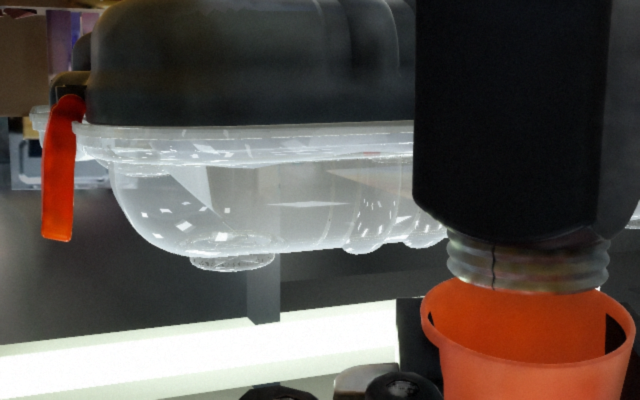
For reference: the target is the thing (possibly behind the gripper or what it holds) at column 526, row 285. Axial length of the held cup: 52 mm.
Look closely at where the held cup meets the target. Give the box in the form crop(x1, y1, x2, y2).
crop(290, 50, 640, 400)
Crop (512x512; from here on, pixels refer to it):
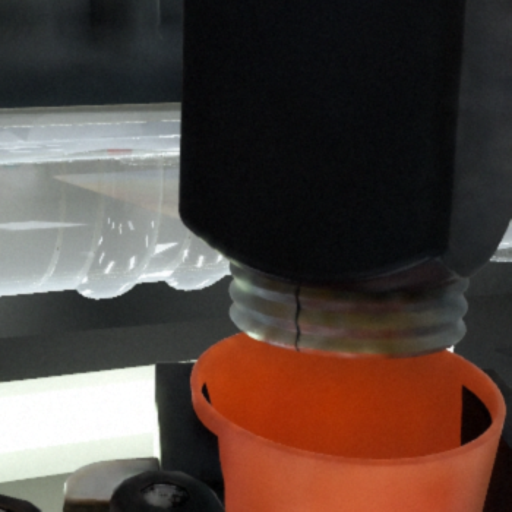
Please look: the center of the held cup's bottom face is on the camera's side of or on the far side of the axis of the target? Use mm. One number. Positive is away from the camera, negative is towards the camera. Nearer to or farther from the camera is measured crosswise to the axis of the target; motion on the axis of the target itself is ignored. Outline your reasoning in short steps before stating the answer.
Leading end at (343, 380), target at (345, 344)
Gap along the axis ≈ 4.0 mm
Pushed straight on, it lands at (344, 351)
Its miss has a component of 6.3 px towards the camera
Scale that way ≈ 2.02 px/mm
Offset = 6.3 / 2.02 = 3.1 mm
Answer: -3.1
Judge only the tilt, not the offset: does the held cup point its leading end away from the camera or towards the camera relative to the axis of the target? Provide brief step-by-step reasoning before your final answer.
Leading end at (343, 380)
10 mm back along its center line: (339, 447)
If it were straight, that would be at (339, 451)
The difference has a component of 3.8 px away from the camera
At about 2.65 px/mm, that's 3.8 / 2.65 = 1.4 mm
Its back end leans asin(1.4 / 10) = 8° that way, so its leading end points towards the camera
Answer: Towards
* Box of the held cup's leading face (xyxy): [191, 320, 505, 457]
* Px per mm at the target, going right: 7.7
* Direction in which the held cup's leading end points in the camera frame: [-0.03, -0.95, -0.30]
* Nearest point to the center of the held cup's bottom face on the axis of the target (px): (343, 373)
